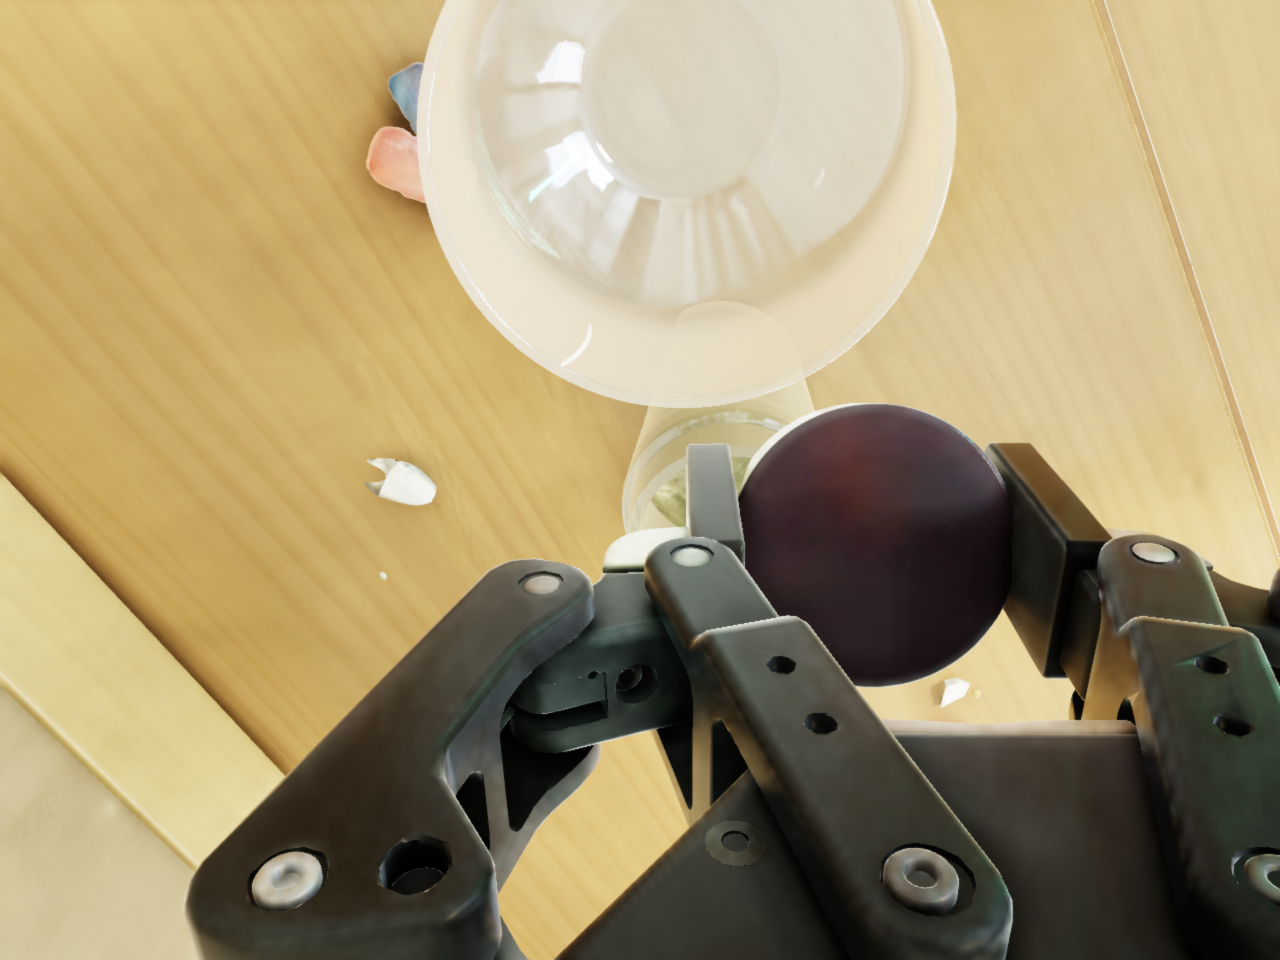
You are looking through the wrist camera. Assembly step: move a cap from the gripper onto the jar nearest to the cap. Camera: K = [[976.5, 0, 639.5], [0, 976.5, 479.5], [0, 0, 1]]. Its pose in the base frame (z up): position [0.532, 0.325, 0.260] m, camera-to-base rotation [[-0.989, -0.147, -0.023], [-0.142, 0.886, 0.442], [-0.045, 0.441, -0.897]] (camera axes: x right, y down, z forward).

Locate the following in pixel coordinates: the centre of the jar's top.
(733, 542)
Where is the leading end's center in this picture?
(859, 537)
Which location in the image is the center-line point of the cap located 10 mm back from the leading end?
(871, 545)
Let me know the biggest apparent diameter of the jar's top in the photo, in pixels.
213
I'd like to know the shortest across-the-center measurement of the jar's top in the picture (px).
182
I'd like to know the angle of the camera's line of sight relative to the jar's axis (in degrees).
30
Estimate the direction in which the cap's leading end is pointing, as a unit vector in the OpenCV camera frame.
[0.03, -0.07, 1.00]
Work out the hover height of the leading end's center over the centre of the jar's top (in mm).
12.1
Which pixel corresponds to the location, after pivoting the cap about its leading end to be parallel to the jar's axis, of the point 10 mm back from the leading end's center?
(869, 569)
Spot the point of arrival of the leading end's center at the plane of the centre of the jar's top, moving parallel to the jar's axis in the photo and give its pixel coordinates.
(848, 503)
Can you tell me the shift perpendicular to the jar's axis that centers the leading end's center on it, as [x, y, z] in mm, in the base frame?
[18.5, 11.2, 0.0]
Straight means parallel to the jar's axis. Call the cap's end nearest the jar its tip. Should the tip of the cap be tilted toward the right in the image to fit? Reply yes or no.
yes
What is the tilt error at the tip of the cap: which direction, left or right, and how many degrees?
Left, 5°
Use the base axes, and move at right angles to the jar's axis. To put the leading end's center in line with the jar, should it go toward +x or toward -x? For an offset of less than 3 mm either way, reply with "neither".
+x
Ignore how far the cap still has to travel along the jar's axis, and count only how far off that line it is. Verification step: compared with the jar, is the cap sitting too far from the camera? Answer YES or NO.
NO
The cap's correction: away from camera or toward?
Away from the camera.
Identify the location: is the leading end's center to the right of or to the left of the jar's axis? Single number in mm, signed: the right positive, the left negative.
21.3
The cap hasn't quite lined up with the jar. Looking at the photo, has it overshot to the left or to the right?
It has overshot to the right.
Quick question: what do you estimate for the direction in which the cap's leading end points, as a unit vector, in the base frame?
[-0.05, 0.37, -0.93]
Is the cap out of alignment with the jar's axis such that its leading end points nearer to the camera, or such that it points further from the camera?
Further
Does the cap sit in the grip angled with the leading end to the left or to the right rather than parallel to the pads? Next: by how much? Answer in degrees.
1° left
